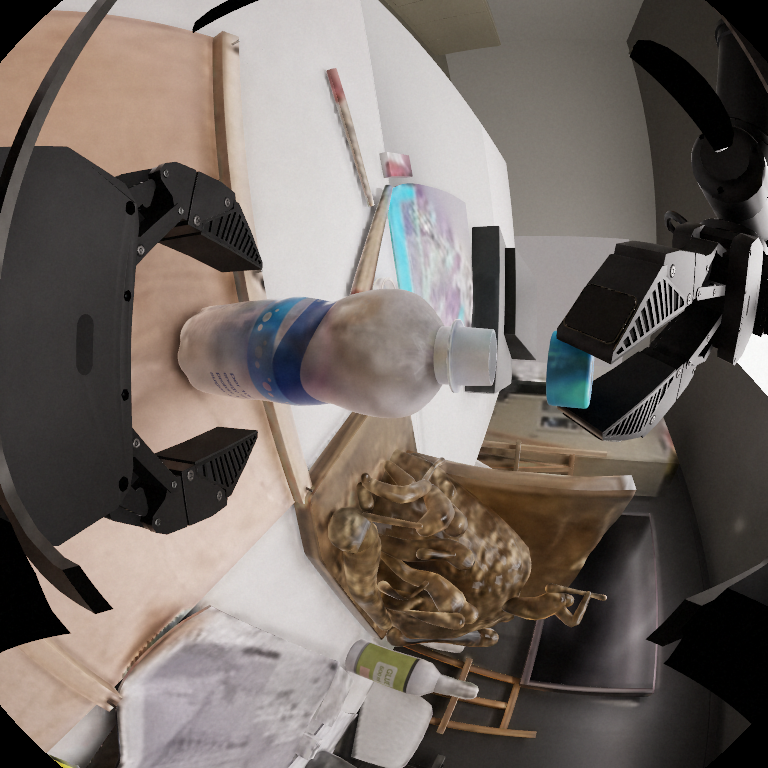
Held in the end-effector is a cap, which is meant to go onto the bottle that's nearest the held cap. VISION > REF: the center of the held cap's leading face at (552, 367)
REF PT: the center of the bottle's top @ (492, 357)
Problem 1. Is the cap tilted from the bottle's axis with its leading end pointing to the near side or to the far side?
far side
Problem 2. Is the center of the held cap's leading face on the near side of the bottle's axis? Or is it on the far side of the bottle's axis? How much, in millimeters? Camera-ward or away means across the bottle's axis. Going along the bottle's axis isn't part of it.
Unclear from this view: probably between 16.0 mm to the near side and 2.0 mm to the near side. A closer look or another angle would help.
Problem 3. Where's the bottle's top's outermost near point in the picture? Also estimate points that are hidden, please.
(488, 357)
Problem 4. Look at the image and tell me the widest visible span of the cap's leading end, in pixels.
74
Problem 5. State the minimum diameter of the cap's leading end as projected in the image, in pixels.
11
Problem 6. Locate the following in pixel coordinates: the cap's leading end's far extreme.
(557, 368)
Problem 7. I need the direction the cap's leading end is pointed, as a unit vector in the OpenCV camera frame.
[-0.80, -0.10, 0.59]
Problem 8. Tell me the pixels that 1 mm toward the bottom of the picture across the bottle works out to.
2.3
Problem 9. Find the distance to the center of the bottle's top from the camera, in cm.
15.4 cm
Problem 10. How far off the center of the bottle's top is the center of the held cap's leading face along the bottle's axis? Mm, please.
26.6 mm
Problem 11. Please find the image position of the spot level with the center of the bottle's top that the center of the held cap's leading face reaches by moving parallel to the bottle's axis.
(491, 364)
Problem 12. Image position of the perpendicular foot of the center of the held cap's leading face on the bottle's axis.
(552, 360)
